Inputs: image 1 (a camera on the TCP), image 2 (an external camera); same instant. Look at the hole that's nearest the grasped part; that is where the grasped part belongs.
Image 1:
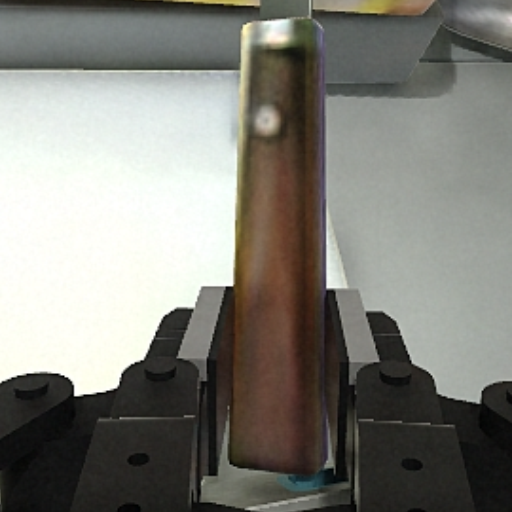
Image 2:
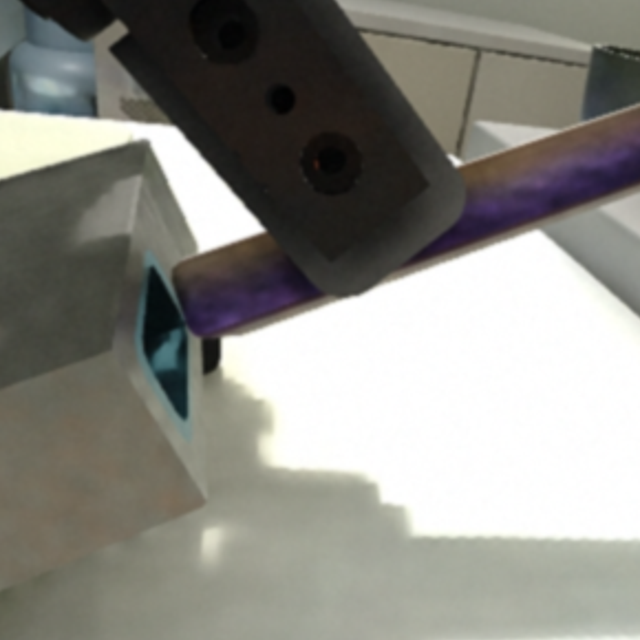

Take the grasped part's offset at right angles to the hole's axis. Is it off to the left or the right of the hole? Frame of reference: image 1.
left
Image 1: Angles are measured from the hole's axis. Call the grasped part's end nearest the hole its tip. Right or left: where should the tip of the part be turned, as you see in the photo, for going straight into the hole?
right
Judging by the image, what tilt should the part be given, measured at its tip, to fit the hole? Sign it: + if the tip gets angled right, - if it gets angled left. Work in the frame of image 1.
6°
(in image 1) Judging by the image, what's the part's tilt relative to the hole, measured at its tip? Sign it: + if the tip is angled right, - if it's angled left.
-6°
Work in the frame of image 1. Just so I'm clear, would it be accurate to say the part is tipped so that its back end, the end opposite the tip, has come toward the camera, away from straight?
Yes
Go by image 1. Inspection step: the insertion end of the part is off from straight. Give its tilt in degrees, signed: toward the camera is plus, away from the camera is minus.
-2°
